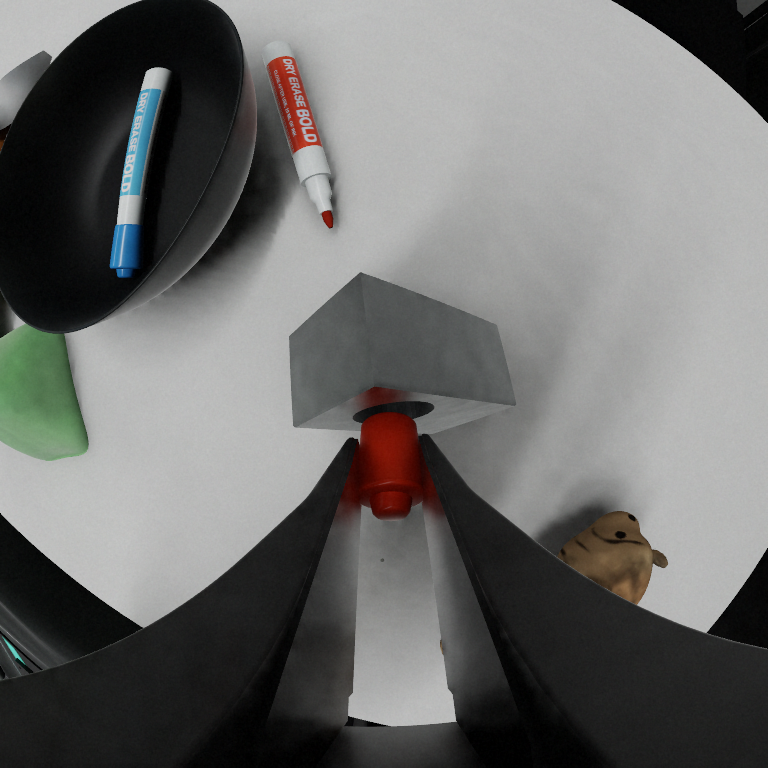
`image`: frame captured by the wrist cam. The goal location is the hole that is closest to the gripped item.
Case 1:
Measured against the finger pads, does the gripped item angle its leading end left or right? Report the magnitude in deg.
1° right
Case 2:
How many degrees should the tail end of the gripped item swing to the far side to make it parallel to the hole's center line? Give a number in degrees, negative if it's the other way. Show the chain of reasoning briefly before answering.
If it were straight, the gripped item would be seen about 78° from end-on
It's seen about 57° from end-on
Its tail end leans 78 - 57 = 21° to the near side, so its leading end points to the far side
Final answer: 21
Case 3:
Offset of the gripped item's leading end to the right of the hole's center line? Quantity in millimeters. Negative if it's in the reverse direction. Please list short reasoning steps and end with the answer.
Leading end at (388, 427), hole at (393, 413)
Gap along the axis ≈ 3.7 mm
Pushed straight in, it lands at (387, 415)
Its miss has a component of 6.6 px left
Scale that way ≈ 3.29 px/mm
Offset = 6.6 / 3.29 = 2.0 mm
Final answer: -2.0
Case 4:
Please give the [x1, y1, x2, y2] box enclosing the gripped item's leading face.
[361, 411, 416, 442]
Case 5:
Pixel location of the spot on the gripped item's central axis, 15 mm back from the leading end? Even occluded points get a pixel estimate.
(390, 471)
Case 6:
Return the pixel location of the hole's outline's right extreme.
(434, 407)
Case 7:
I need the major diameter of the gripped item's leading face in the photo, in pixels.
56
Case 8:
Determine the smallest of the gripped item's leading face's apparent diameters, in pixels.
31
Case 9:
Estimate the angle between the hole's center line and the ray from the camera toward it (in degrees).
76
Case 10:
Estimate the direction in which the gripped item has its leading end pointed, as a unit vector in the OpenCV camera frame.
[-0.02, -0.77, 0.64]
